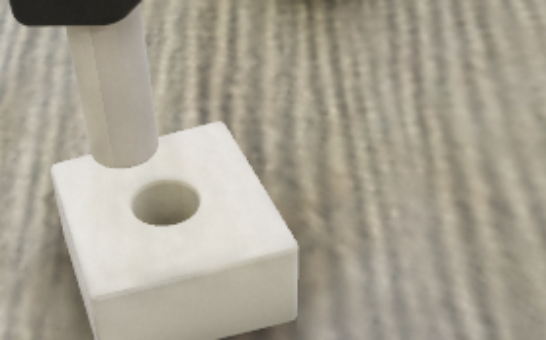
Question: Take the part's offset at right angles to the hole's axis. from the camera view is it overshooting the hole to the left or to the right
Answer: to the left
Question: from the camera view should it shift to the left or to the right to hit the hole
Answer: to the right
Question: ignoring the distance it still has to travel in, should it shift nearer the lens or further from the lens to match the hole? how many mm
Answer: further from the lens, 7.5 mm
